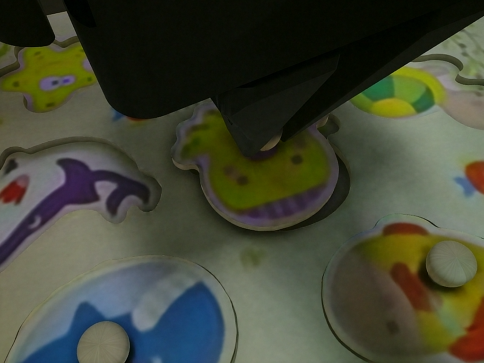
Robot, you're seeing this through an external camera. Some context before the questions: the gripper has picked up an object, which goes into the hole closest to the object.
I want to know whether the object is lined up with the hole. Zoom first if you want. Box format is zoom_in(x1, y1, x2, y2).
zoom_in(140, 30, 430, 320)
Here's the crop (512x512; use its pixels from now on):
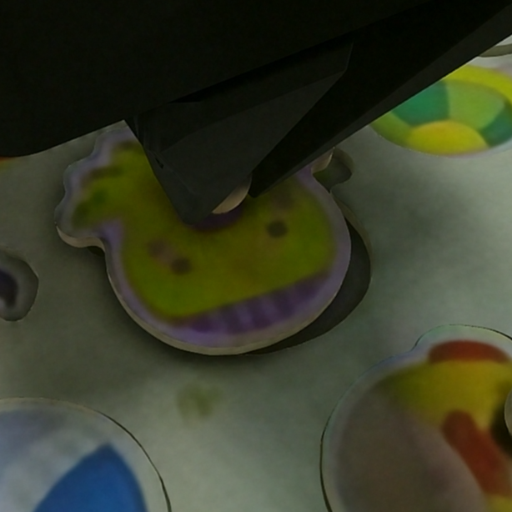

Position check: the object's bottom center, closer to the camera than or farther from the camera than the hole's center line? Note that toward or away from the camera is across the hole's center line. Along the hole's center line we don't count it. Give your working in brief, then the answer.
Bottom at (210, 212), hole at (233, 221)
Gap along the axis ≈ 6.0 mm
Pushed straight in, it lands at (210, 230)
Its miss has a component of 9.6 px closer to the camera
Scale that way ≈ 3.82 px/mm
Offset = 9.6 / 3.82 = 2.5 mm
=> Closer

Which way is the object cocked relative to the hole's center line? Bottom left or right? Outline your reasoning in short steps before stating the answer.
Bottom at (210, 212)
10 mm back along its center line: (212, 183)
If it were straight, that would be at (210, 179)
The difference has a component of 2.5 px right
At about 5.3 px/mm, that's 2.5 / 5.3 = 0.5 mm
Its rear end leans asin(0.5 / 10) = 3° that way, so its bottom points left
=> Left

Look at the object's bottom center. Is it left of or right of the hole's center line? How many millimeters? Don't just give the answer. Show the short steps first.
Bottom at (210, 212), hole at (233, 221)
Gap along the axis ≈ 6.0 mm
Pushed straight in, it lands at (210, 230)
Its miss has a component of 23.4 px left
Scale that way ≈ 4.81 px/mm
Offset = 23.4 / 4.81 = 4.9 mm
=> Left, 4.9 mm

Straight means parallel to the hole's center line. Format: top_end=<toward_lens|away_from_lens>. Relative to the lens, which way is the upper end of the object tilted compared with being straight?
top_end=toward_lens

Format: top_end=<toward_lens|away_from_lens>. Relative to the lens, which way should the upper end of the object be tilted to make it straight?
top_end=away_from_lens

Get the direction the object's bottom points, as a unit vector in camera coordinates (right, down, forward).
[0.00, 0.48, 0.88]

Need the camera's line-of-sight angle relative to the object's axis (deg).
33°

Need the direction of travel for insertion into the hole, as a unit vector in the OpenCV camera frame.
[0.04, 0.56, 0.83]

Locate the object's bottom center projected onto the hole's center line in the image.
(234, 203)

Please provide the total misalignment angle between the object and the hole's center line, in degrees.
6°
